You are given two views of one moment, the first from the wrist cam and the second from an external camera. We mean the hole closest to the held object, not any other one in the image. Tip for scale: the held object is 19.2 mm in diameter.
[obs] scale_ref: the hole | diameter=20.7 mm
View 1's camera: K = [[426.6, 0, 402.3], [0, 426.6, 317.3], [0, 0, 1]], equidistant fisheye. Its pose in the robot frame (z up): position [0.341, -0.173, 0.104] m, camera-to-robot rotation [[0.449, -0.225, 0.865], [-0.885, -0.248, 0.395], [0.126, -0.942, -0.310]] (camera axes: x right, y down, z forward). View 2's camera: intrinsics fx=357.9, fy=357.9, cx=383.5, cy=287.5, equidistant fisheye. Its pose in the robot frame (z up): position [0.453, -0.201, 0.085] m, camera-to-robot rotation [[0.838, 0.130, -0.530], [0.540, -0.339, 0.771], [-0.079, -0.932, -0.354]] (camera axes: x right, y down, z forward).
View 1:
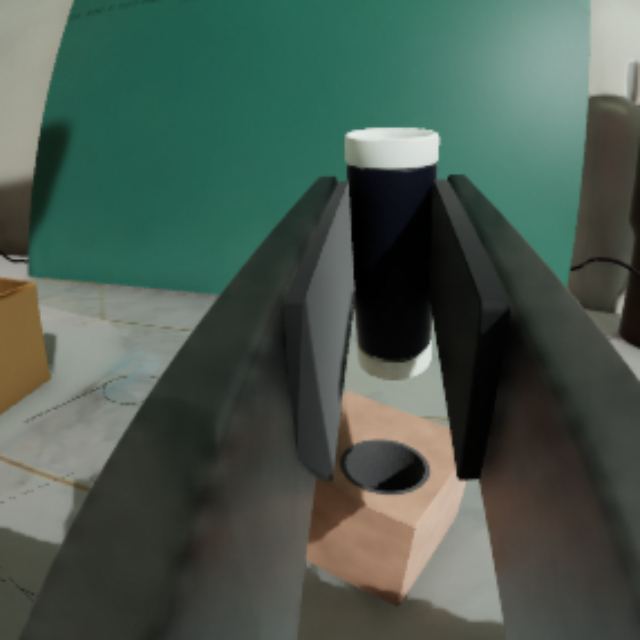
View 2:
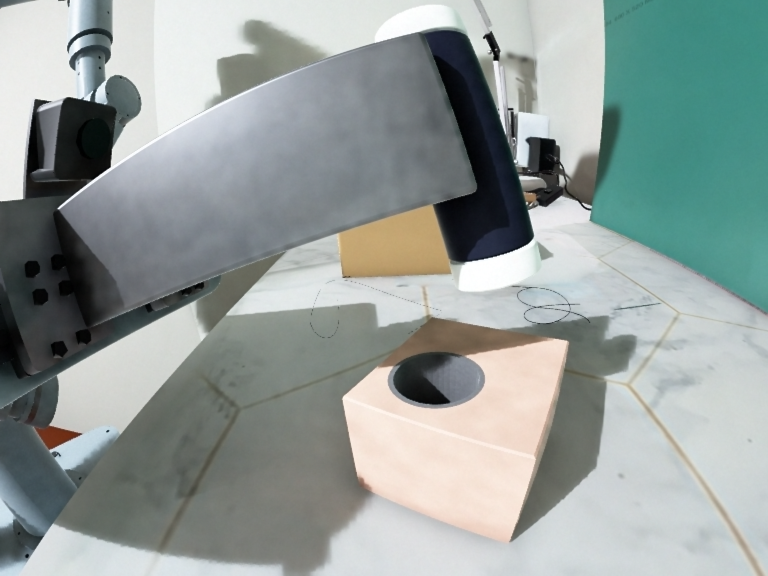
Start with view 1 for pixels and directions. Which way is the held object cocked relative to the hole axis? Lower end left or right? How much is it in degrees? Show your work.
Lower end at [394, 357]
50 mm back along its center line: [392, 165]
If it were straight, that would be at [420, 162]
The difference has a component of 25.3 px left
At about 4.5 px/mm, that's 25.3 / 4.5 = 5.6 mm
Its upper end leans asin(5.6 / 50) = 6° that way, so its lower end points right
Final answer: Right, 6 degrees
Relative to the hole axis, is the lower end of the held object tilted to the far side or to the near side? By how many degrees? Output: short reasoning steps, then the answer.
If it were straight, the held object would be seen about 66° from end-on
It's seen about 52° from end-on
Its upper end leans 66 - 52 = 14° to the near side, so its lower end points to the far side
Final answer: Far side, 14 degrees
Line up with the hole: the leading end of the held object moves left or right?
Right
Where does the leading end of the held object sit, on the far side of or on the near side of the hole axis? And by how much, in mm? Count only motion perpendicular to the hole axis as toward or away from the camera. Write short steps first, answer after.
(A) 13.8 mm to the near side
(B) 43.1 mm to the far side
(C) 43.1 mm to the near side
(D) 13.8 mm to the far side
View 1: lower end at [394, 357], hole at [385, 465]
View 2: lower end at [498, 276], hole at [436, 377]
Let g be the gap along the axis, d the offset away from view 1's camera, and s the offset to the right in view 1
s ≈ -1.4 mm
In view 1 it looks 27.9 mm out along the axis: 0.79 g + 0.62 d = 27.9
In view 2 it looks 13.8 mm across the axis (right is positive): 1.0 d - 0.02 s = 13.8
Solving: g = 24.5 mm, d = 13.8 mm
Final answer: D
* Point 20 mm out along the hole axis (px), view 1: [394, 399]
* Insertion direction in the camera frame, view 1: [-0.13, 0.94, 0.31]
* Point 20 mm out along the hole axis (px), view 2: [435, 300]
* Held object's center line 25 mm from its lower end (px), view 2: [466, 161]
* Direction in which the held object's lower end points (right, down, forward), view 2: [0.30, 0.93, 0.20]
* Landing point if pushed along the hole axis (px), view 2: [493, 372]
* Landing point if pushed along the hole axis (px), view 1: [384, 435]
